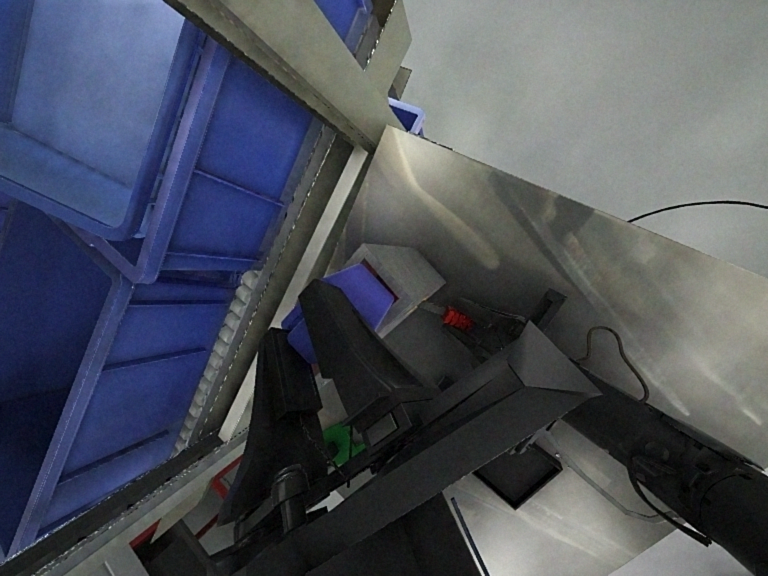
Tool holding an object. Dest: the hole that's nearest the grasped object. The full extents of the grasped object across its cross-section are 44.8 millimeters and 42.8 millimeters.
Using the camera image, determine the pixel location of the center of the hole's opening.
(363, 296)

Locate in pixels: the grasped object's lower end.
(359, 298)

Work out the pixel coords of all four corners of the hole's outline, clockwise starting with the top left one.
(364, 258), (399, 298), (362, 332), (331, 294)

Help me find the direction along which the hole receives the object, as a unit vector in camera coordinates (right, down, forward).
[0.39, -0.12, 0.91]

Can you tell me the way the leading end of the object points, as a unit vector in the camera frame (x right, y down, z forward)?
[0.20, -0.21, 0.96]

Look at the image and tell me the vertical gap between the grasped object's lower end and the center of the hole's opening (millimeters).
6.4 mm

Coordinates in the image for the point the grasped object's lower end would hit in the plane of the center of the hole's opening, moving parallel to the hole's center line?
(363, 296)

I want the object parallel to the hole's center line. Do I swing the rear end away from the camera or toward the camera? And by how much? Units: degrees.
away, 9°

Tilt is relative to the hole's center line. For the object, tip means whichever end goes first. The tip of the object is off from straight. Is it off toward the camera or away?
away

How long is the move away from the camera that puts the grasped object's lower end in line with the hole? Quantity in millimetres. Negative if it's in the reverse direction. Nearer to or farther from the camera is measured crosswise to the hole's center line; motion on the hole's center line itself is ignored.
-0.2

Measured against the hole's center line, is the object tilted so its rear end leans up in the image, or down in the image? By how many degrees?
down, 9°

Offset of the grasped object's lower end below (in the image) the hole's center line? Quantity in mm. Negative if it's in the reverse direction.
0.5

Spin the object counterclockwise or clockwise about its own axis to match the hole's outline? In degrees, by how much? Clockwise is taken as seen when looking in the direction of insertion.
0°
